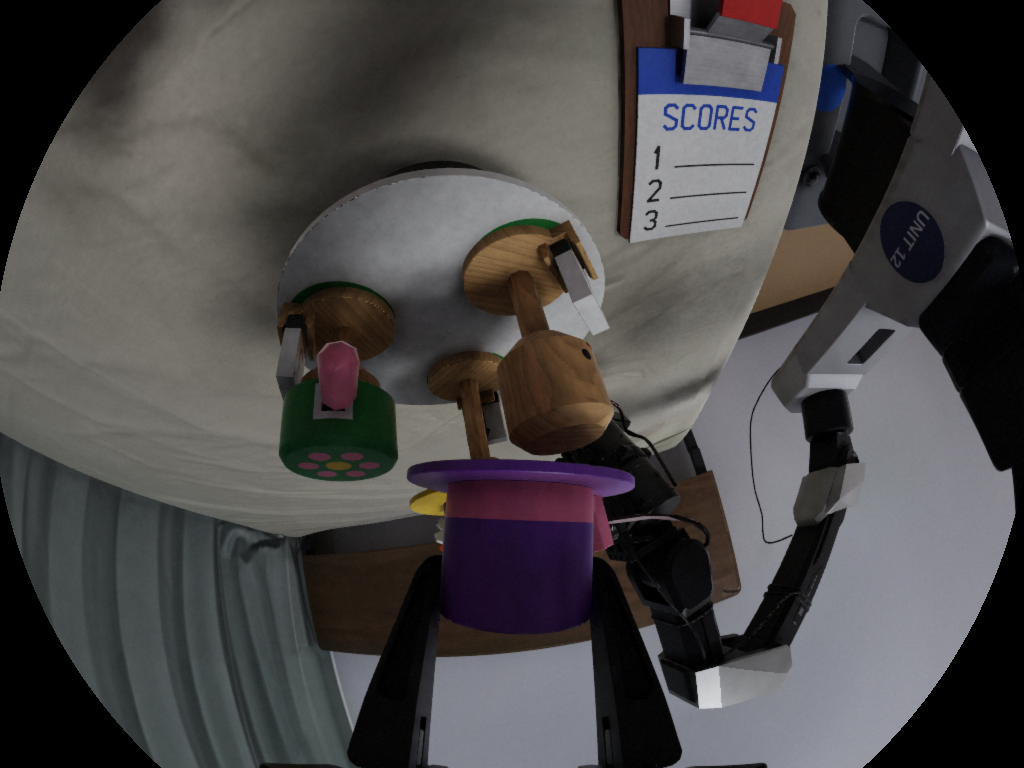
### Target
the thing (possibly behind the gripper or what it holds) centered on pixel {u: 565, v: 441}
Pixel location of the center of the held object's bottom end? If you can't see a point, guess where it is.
[520, 481]

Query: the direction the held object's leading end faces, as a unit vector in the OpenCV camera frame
[0.04, -0.91, 0.40]

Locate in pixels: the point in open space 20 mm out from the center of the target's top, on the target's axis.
[580, 496]

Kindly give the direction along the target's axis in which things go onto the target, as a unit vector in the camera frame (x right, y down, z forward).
[-0.19, -0.86, 0.48]

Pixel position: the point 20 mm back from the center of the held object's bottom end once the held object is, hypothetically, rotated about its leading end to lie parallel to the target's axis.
[532, 539]

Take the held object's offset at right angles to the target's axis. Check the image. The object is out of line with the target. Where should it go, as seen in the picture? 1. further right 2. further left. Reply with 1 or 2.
1

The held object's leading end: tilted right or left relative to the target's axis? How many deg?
14.2° right

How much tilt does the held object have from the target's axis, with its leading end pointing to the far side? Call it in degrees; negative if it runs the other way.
-3.5

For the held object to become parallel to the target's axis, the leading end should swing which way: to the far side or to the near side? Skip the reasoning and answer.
far side
